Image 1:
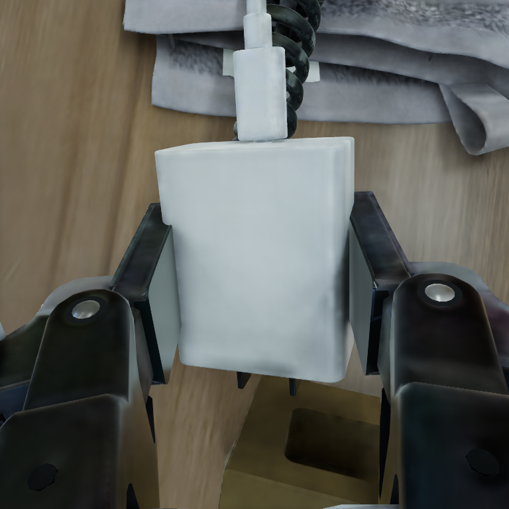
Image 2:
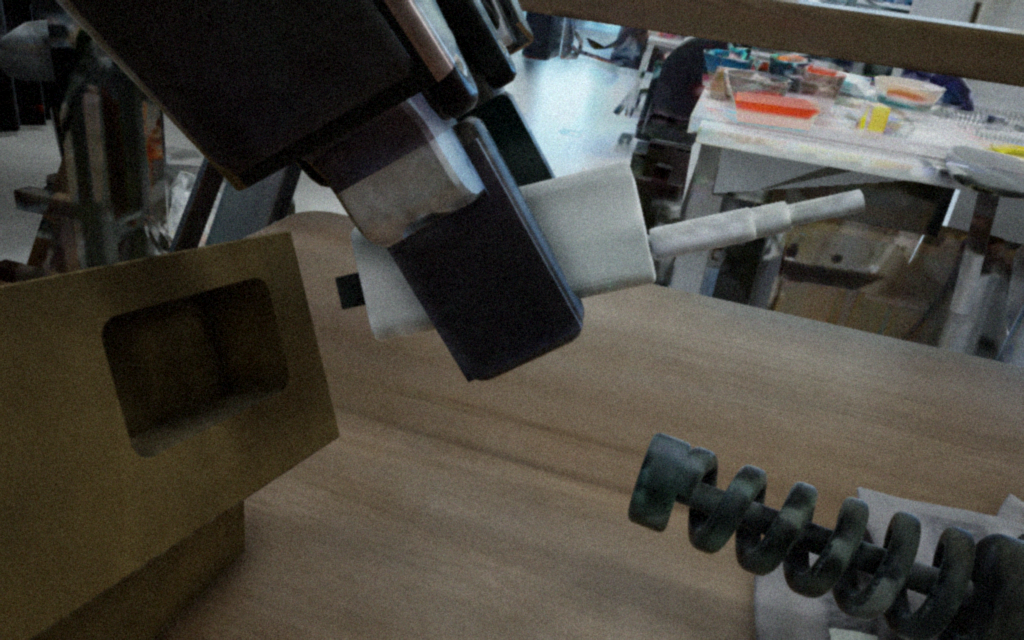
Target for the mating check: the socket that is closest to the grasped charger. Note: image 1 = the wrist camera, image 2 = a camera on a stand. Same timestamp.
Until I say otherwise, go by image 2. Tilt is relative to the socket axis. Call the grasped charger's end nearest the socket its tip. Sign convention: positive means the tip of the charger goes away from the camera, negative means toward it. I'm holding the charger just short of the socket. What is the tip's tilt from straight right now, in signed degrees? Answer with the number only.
-10.4
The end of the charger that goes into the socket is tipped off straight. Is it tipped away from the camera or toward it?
toward
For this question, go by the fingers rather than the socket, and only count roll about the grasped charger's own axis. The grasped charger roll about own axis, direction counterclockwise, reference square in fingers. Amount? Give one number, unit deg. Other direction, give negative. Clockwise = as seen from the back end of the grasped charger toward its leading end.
-17.0
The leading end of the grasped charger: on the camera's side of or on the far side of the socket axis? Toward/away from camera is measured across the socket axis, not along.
far side
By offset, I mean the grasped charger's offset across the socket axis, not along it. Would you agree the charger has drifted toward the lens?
No
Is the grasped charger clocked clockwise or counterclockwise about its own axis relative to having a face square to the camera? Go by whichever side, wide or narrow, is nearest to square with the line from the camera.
clockwise
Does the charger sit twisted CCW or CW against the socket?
It sits twisted 6.7° CW.
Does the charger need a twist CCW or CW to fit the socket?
It needs a 6.7° twist CCW.
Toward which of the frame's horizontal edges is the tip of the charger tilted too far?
Toward the bottom edge
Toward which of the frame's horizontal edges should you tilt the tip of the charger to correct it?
Toward the top edge
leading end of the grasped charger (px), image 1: (269,385)
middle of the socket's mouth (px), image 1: (366,449)
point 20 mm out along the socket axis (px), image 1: (383,378)
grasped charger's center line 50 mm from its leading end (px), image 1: (256,173)
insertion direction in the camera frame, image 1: [-0.13, 0.95, 0.29]
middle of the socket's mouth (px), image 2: (208,358)
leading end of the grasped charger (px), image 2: (352,292)
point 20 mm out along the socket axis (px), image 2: (307,344)
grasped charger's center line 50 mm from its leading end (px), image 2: (610,232)
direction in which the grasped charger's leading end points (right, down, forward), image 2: [-0.96, 0.21, 0.19]
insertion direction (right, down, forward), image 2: [-0.92, 0.13, 0.36]
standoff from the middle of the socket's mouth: 14 mm
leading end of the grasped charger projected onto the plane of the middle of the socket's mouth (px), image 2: (291,302)
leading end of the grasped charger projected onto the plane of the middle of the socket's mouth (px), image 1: (261,435)
